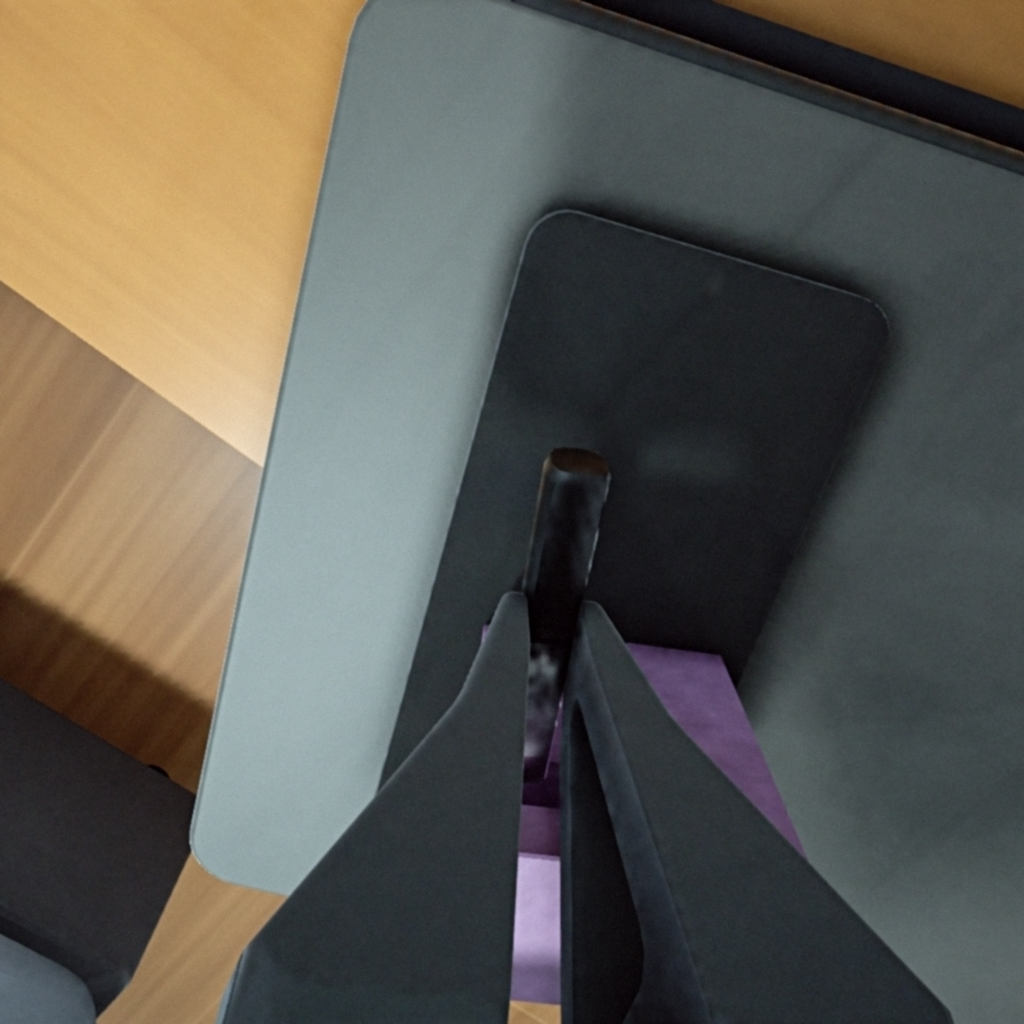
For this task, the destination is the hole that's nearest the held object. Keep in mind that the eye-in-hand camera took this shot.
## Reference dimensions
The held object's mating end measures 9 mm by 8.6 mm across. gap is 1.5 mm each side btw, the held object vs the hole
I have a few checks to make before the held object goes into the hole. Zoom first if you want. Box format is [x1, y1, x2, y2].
[390, 570, 700, 880]
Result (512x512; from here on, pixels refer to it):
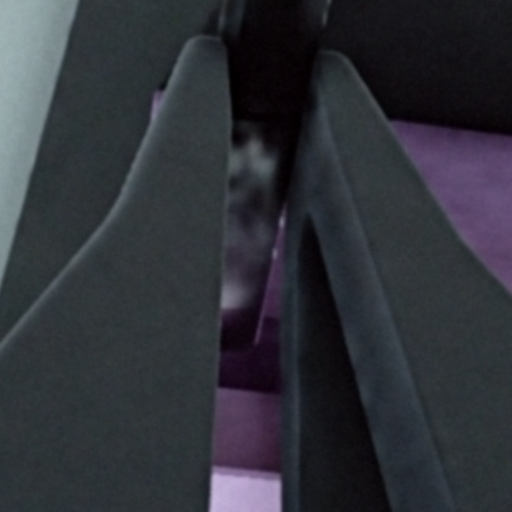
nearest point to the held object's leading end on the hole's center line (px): [246, 341]
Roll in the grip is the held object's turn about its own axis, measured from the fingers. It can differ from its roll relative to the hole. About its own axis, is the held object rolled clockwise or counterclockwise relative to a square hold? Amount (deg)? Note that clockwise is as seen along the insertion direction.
counterclockwise, 6 deg
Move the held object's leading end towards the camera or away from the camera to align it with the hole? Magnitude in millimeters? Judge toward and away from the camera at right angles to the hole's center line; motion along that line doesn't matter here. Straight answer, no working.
towards, 1.5 mm
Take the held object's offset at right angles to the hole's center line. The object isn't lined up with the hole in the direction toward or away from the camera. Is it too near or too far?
Too far
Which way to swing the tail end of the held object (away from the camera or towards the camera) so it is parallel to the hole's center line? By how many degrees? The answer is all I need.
away, 9 deg
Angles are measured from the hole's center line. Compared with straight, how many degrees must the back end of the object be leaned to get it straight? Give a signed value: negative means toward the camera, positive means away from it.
+9°
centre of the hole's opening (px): [244, 350]
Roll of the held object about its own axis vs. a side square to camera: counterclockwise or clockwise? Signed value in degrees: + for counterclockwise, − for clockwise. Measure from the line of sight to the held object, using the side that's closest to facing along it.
+14
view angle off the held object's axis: 43 deg
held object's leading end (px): [214, 324]
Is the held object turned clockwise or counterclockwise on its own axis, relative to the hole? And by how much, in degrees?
counterclockwise, 6 deg
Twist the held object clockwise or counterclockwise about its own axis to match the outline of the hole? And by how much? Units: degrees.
clockwise, 6 deg
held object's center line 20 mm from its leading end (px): [241, 183]
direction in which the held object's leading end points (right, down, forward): [-0.13, 0.85, 0.51]
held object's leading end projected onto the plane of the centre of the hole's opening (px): [212, 334]
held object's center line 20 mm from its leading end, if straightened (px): [243, 164]
